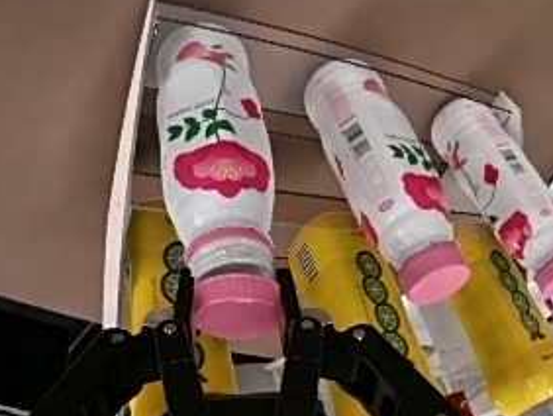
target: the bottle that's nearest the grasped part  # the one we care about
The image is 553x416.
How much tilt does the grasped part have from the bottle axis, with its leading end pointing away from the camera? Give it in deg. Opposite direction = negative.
-1
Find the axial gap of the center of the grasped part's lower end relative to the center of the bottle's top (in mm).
5.2
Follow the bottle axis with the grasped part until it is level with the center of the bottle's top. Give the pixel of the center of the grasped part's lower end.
(235, 287)
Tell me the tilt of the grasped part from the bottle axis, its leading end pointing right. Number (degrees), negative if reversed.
+7
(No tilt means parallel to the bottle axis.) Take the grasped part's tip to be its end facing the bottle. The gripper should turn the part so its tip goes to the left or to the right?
So the tip goes to the left.
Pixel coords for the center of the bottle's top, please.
(233, 283)
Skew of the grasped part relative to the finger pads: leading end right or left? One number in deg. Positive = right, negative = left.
0
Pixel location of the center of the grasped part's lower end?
(237, 297)
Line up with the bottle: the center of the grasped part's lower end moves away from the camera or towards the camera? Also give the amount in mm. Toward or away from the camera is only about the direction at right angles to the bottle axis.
3.9 mm towards
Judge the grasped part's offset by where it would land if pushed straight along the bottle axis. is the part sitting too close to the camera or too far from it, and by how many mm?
too far from the camera, 3.9 mm
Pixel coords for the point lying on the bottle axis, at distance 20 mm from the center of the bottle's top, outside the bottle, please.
(240, 322)
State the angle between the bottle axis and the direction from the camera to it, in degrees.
58
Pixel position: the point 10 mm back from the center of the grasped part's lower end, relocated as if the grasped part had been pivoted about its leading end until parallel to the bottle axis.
(240, 317)
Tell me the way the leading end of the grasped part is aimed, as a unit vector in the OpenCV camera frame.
[-0.07, -0.70, 0.71]
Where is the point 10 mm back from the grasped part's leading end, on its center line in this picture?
(237, 317)
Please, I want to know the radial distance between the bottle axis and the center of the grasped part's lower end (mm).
4.0
